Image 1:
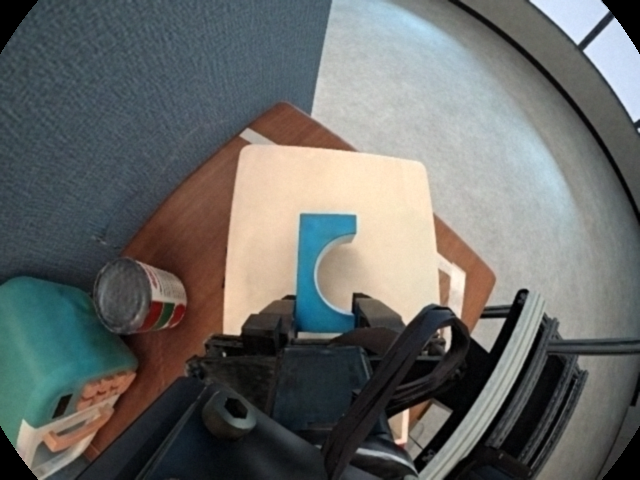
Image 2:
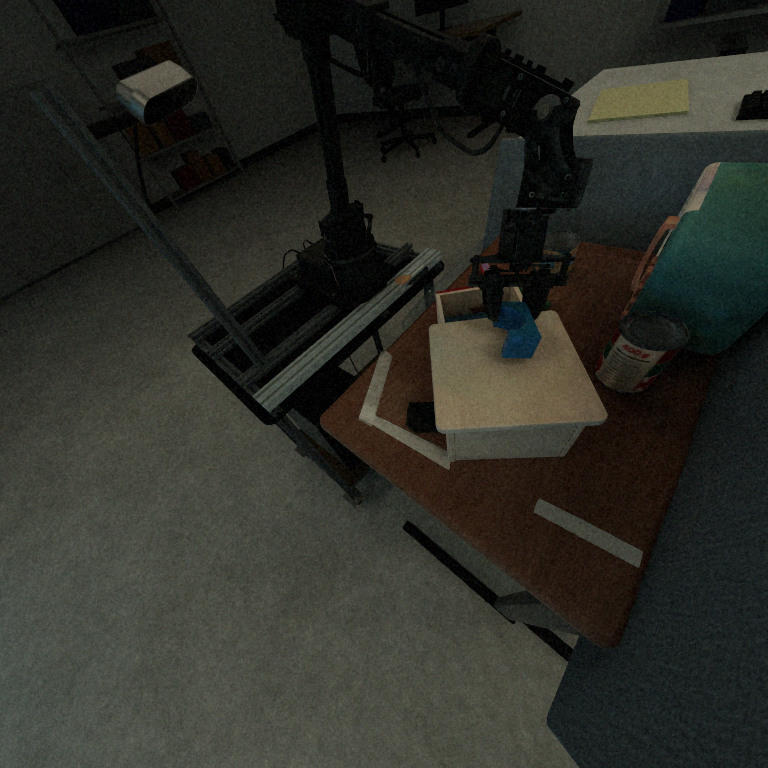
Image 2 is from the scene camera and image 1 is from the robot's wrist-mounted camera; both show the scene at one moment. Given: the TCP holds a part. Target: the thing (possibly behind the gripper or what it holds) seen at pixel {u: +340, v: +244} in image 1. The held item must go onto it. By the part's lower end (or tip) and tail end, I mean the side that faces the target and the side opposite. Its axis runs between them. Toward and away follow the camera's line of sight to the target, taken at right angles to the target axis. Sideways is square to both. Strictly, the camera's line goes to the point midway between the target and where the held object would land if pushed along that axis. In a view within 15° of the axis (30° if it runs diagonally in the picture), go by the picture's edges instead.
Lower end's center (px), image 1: (327, 275)
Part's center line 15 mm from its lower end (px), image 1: (326, 274)
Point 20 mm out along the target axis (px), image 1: (348, 236)
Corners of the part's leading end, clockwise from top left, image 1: (304, 226), (351, 227), (349, 325), (301, 324)
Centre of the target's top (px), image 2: (502, 363)
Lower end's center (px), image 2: (510, 339)
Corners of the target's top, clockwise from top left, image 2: (428, 324), (556, 308), (611, 419), (436, 430)
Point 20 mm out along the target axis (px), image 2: (505, 350)
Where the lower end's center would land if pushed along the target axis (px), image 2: (509, 346)
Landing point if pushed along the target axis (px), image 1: (324, 277)

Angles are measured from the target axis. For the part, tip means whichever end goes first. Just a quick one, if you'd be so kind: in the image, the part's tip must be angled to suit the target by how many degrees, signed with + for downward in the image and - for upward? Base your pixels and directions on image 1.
+4.1°

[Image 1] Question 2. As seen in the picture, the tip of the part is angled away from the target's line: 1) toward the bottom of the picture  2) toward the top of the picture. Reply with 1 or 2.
2

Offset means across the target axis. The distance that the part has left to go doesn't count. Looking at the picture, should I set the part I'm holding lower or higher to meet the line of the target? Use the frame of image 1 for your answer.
higher

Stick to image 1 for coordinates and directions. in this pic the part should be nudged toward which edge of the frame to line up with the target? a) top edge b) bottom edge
a

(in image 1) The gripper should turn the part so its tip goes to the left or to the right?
So the tip goes to the left.

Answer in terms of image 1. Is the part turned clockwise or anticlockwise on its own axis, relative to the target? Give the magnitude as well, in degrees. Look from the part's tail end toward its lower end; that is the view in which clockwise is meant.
Clockwise, 0.8°

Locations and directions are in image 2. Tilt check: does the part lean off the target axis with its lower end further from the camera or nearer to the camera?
Nearer

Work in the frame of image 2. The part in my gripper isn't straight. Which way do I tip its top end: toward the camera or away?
Toward the camera.
